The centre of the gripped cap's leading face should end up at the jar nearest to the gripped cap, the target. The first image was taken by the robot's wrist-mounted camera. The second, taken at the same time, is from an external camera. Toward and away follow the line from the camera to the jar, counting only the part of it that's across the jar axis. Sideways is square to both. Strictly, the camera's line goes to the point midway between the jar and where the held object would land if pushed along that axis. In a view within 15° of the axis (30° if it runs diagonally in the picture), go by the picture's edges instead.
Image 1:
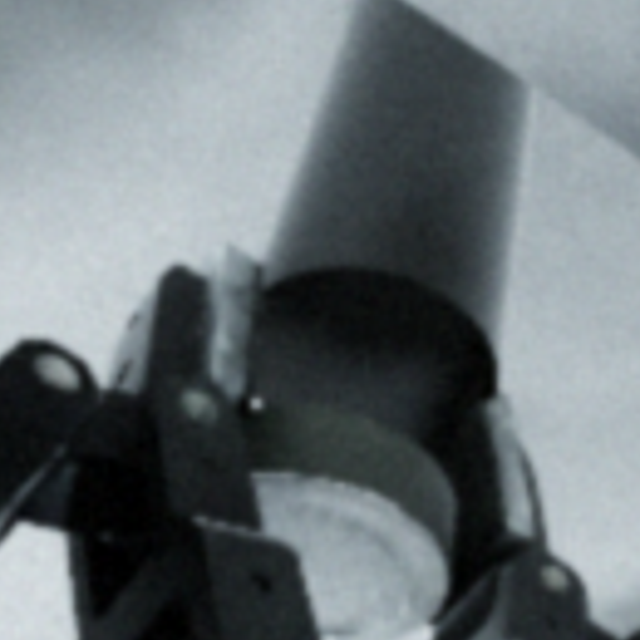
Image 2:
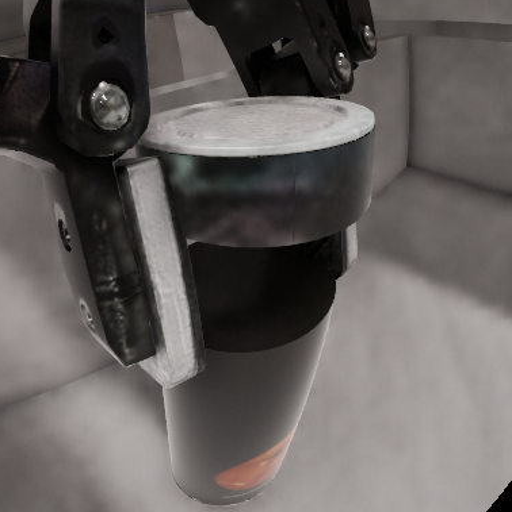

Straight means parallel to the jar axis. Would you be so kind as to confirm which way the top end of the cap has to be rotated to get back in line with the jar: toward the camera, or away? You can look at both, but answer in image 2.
Toward

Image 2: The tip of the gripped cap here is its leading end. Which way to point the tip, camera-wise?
Away from the camera.

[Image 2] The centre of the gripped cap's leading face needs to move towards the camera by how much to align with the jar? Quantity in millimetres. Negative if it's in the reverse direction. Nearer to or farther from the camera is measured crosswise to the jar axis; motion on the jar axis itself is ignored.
-4.2

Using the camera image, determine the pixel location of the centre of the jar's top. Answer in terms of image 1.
(364, 367)

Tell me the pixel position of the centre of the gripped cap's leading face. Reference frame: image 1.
(310, 500)

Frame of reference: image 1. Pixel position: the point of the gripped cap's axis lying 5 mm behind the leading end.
(305, 528)

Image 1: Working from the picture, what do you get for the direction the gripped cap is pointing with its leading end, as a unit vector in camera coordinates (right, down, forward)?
[0.12, -0.58, 0.80]

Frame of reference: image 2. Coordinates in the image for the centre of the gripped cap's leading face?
(255, 188)

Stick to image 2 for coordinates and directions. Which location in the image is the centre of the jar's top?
(243, 280)

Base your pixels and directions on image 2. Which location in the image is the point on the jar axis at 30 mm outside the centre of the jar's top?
(239, 145)

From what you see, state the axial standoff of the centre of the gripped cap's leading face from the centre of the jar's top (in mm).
23.4

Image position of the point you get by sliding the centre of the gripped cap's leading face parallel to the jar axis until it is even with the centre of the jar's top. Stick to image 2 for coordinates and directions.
(254, 293)

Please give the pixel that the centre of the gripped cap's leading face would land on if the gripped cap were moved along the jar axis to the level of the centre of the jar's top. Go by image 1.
(341, 379)
